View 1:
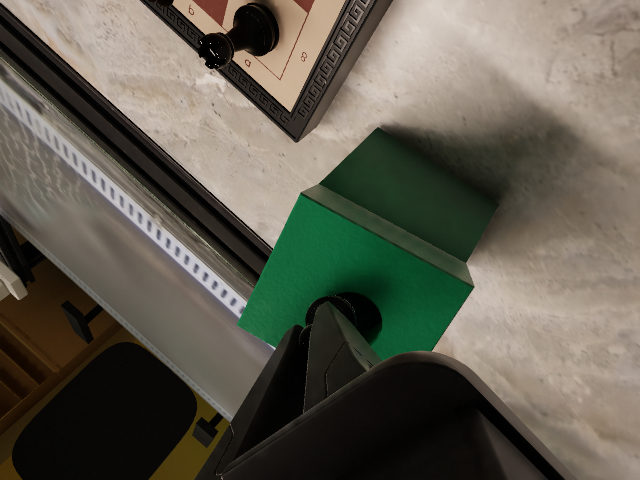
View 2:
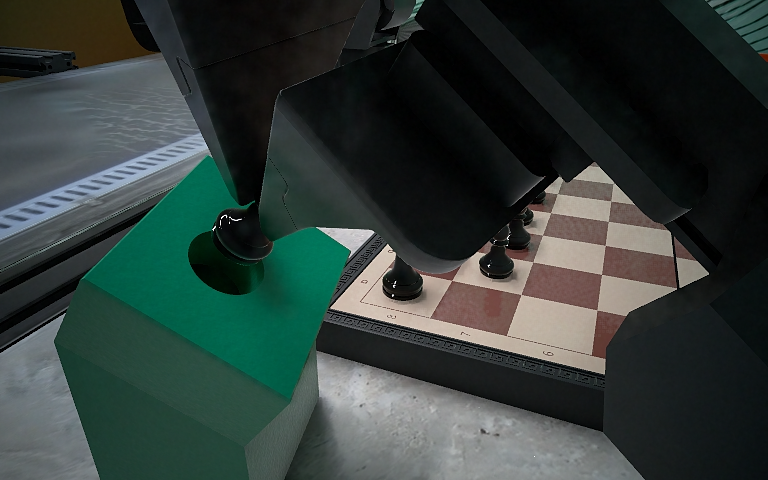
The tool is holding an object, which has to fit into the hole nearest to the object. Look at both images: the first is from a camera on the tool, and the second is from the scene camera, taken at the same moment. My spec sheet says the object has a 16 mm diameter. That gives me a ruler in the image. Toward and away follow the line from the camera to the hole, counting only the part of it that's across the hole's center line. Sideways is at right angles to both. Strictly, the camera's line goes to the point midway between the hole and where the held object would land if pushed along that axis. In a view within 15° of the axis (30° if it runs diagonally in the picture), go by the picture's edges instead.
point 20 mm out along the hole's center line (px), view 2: (261, 211)
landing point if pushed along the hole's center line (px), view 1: (335, 315)
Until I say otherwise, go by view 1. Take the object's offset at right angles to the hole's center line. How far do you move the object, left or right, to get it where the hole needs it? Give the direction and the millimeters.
5.3 mm right
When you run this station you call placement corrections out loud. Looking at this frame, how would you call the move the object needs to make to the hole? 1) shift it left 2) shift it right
2
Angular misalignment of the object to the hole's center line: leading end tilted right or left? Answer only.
right
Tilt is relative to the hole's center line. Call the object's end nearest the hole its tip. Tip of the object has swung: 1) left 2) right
2
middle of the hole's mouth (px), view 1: (350, 321)
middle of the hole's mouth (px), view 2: (227, 261)
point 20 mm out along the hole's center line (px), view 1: (339, 351)
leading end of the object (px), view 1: (333, 318)
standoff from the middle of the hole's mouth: 1.9 mm
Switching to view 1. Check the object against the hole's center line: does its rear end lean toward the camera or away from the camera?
toward
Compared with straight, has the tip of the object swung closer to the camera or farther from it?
farther
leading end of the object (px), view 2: (236, 243)
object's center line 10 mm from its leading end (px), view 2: (257, 218)
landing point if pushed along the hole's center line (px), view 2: (233, 248)
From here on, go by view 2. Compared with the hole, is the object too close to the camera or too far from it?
Too far
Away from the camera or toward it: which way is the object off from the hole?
away
